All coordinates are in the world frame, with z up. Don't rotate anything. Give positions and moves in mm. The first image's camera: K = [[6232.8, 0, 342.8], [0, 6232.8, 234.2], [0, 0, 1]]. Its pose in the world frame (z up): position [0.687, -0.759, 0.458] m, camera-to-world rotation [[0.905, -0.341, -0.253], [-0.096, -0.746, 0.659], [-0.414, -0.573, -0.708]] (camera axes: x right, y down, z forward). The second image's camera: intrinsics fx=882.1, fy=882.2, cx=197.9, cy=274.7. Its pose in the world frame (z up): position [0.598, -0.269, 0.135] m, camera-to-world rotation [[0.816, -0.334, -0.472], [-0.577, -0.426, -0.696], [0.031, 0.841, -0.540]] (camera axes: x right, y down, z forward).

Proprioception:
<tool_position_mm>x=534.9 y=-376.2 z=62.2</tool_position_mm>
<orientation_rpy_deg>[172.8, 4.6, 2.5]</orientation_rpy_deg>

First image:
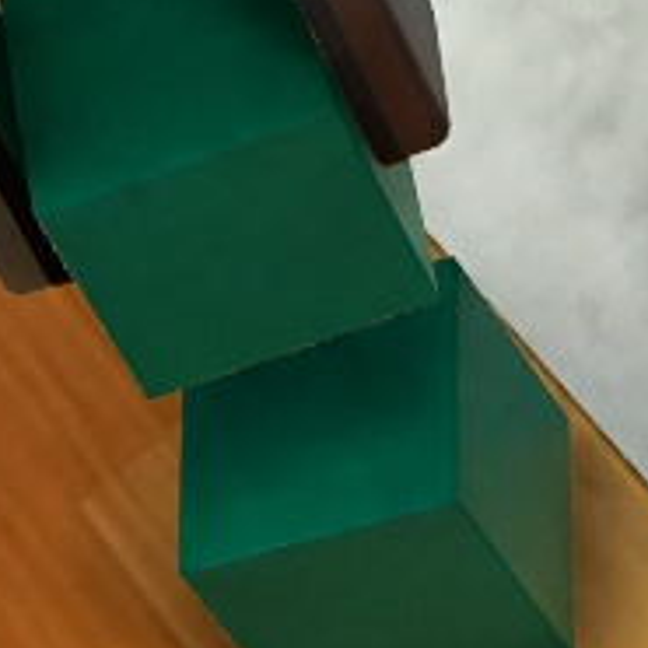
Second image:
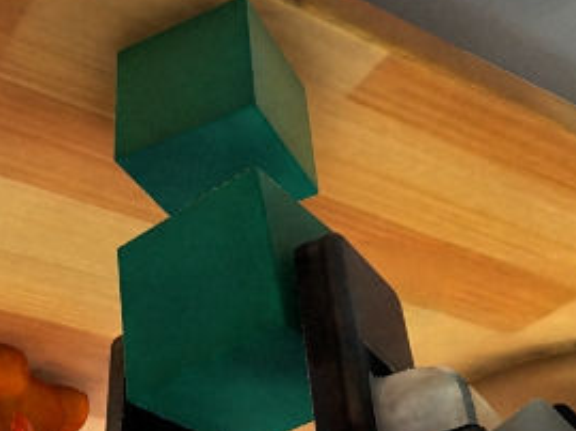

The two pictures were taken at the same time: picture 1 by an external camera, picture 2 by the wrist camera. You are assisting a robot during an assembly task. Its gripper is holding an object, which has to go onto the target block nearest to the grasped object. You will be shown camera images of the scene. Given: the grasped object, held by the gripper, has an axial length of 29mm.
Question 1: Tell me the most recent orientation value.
[172.8, 4.6, 2.5]
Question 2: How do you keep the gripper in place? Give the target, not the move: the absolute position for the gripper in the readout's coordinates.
x=534.9 y=-376.2 z=62.2
